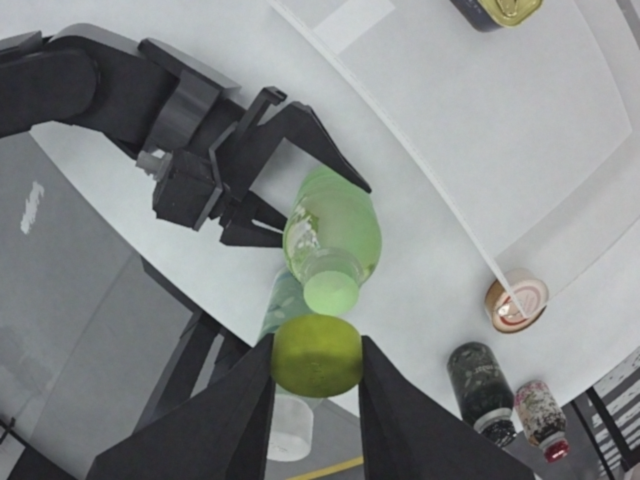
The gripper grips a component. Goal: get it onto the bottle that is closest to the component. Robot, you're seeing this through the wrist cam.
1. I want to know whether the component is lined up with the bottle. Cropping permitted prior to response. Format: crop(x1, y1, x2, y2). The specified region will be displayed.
crop(210, 190, 410, 390)
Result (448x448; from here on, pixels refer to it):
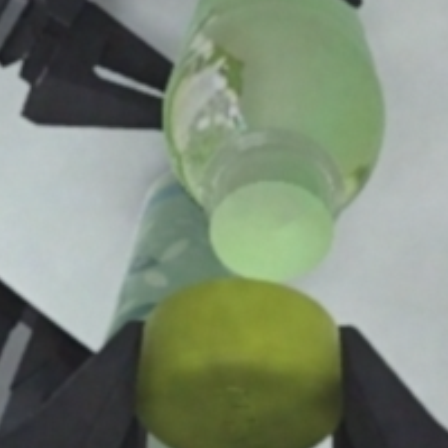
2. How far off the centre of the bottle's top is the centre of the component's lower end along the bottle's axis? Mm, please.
41.6 mm
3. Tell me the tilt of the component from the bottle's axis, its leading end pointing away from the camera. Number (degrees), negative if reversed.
-7
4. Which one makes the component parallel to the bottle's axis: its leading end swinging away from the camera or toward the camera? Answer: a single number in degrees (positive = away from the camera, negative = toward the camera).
7
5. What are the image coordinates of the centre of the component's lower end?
(241, 346)
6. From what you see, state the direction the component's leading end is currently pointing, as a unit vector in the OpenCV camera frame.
[0.03, -0.53, 0.85]
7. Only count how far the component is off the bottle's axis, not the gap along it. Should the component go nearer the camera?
No
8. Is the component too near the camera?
Yes
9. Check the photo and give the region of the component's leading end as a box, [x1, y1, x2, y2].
[143, 278, 340, 401]
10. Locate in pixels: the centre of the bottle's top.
(271, 234)
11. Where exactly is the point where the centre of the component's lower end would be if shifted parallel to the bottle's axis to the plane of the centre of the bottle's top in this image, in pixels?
(250, 201)
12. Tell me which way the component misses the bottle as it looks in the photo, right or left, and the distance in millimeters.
Left, 4.6 millimeters
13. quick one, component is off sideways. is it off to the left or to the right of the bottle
to the left
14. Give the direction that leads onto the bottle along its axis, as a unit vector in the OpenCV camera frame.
[0.04, -0.43, 0.90]
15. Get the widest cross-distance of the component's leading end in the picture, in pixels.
197
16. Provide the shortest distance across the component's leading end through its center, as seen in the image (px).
123
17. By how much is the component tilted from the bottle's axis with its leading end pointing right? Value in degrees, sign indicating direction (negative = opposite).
-1
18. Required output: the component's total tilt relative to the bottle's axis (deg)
7
